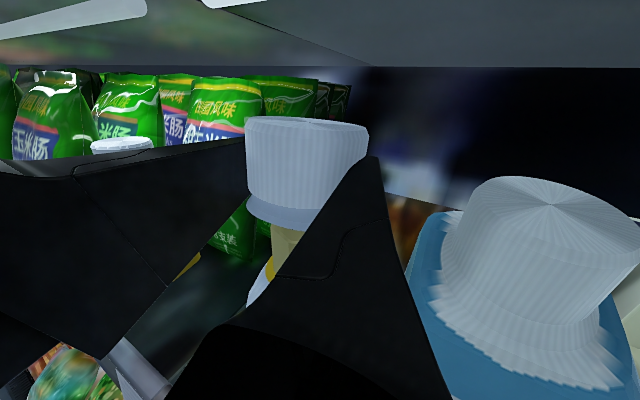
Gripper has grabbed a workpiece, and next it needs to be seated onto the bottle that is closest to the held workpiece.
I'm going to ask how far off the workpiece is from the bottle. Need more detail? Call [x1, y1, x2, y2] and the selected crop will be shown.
[170, 70, 410, 310]
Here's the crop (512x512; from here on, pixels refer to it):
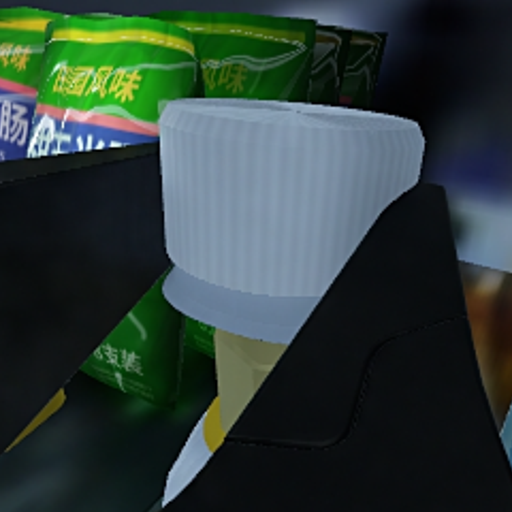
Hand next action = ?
Swing the workpiece's upper end 3° left and 3° closer to the camera, pivoting on its bottom. Move the workpiece 3 mm right and 5 mm farther from the camera. Then slide it straight on.
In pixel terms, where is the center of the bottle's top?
(299, 321)
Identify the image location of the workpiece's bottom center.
(285, 280)
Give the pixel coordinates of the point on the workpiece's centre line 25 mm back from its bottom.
(295, 122)
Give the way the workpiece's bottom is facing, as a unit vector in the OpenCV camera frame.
[-0.09, 0.91, 0.41]
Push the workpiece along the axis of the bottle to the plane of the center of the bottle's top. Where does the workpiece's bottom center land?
(285, 336)
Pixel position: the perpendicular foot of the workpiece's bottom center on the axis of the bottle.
(301, 268)
